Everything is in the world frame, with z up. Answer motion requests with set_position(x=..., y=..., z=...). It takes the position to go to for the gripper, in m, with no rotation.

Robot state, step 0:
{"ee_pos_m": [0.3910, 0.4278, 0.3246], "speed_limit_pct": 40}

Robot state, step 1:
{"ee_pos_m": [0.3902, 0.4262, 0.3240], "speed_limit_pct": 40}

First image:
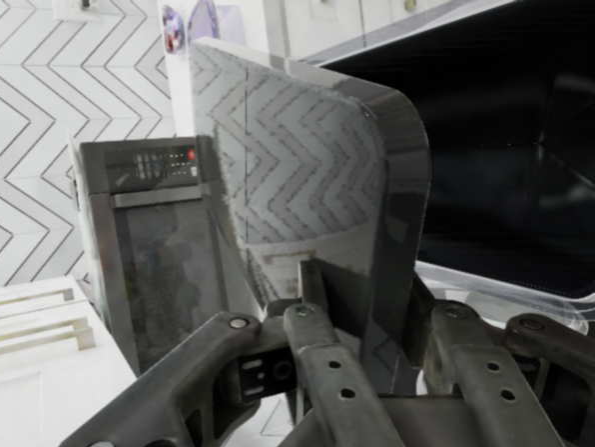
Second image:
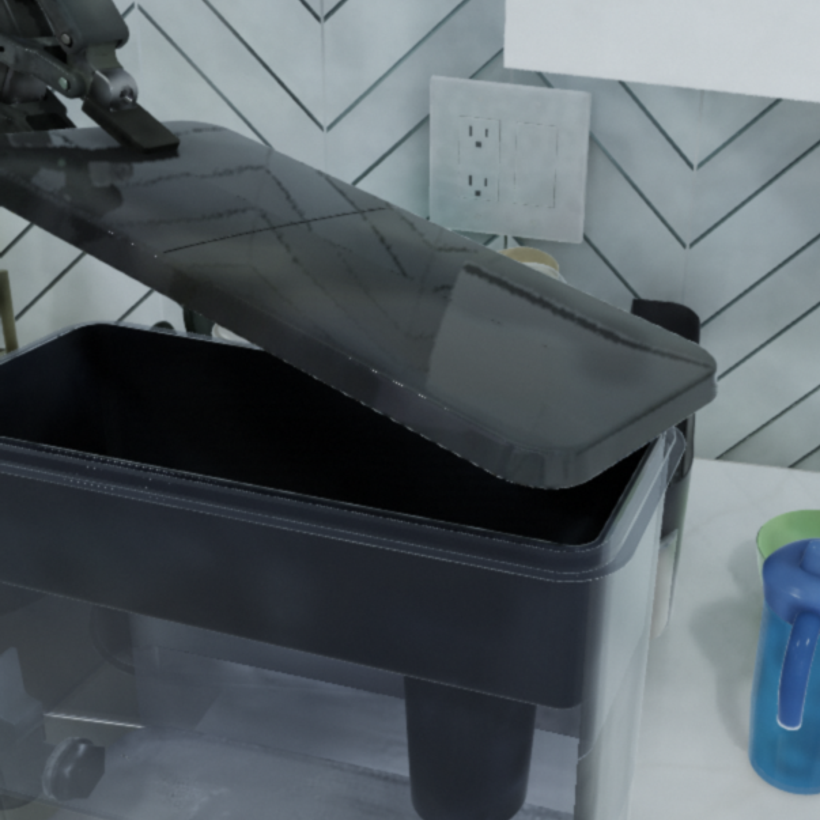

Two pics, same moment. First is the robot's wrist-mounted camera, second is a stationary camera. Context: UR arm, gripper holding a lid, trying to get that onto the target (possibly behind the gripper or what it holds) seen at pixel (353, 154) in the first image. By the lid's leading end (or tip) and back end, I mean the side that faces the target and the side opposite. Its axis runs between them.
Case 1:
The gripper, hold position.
set_position(x=0.3902, y=0.4262, z=0.3240)

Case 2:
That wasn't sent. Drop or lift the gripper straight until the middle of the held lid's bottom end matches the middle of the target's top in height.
set_position(x=0.3902, y=0.4262, z=0.2631)
